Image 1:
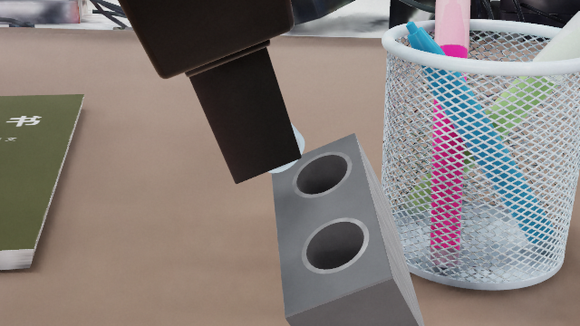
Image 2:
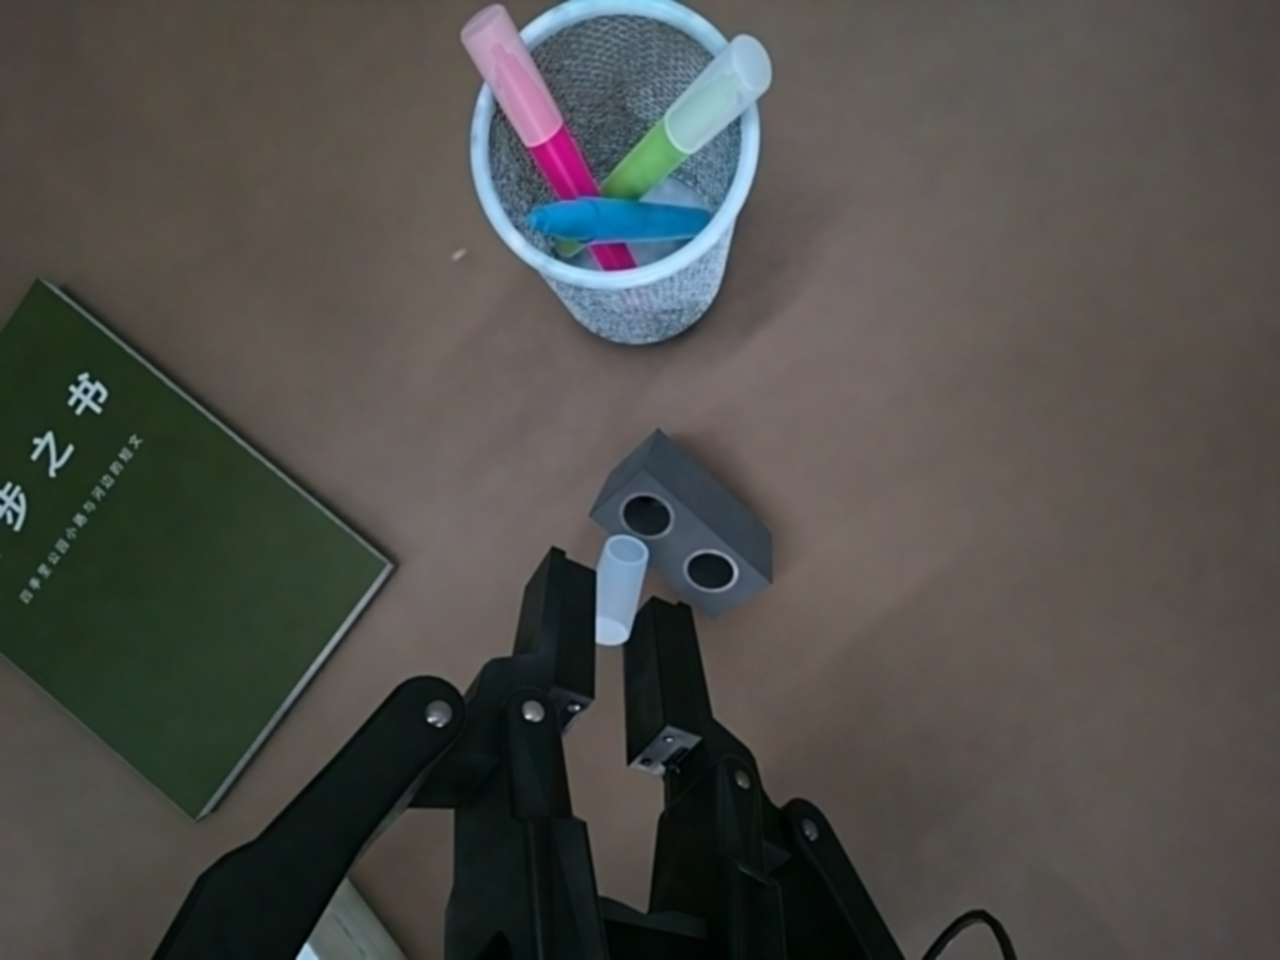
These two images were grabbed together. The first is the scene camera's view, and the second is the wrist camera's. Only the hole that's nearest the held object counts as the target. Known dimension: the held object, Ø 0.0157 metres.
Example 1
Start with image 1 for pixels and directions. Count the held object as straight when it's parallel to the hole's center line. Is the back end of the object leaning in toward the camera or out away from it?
toward

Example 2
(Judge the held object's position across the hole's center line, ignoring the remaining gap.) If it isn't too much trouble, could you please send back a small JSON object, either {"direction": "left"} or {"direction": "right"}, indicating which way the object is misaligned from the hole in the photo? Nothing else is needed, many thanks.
{"direction": "left"}

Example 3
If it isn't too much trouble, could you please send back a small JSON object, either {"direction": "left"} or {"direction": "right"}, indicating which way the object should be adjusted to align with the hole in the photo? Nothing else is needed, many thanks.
{"direction": "right"}

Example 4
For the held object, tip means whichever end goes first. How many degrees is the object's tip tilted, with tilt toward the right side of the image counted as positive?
9°

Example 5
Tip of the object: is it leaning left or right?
Right.
